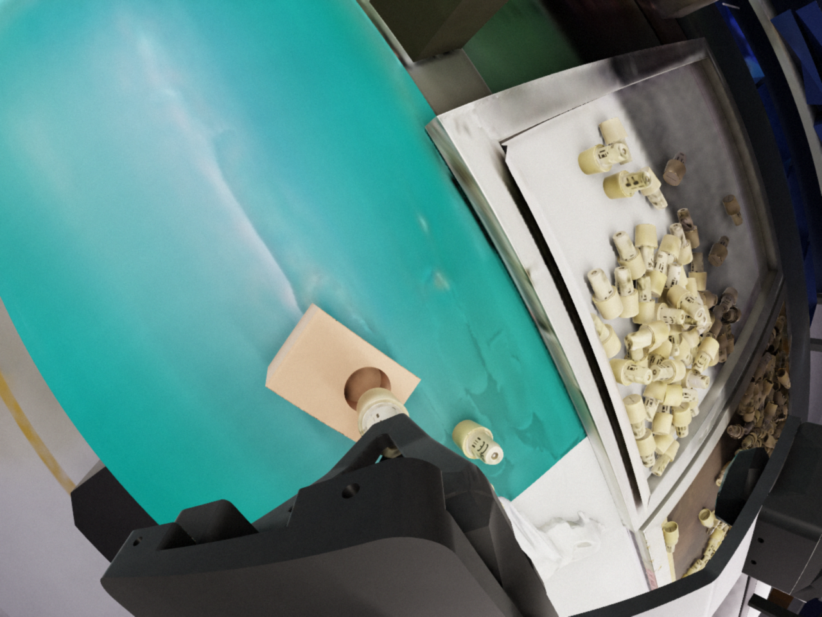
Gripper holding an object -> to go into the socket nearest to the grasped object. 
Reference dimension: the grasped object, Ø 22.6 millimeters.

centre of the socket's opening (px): [367, 390]
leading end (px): [377, 407]
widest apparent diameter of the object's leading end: 42 px
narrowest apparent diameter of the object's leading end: 39 px
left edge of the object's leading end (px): [355, 408]
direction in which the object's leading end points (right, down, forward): [-0.23, -0.11, 0.97]
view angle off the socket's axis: 20°
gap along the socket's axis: 10.5 mm
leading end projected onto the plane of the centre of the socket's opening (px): [372, 401]
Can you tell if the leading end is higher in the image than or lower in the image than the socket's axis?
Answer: lower
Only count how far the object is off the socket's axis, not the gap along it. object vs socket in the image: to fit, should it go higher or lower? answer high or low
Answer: high
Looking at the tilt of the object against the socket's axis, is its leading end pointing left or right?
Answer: right
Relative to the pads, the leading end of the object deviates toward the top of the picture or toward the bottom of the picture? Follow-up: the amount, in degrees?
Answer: down, 3°
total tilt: 6°
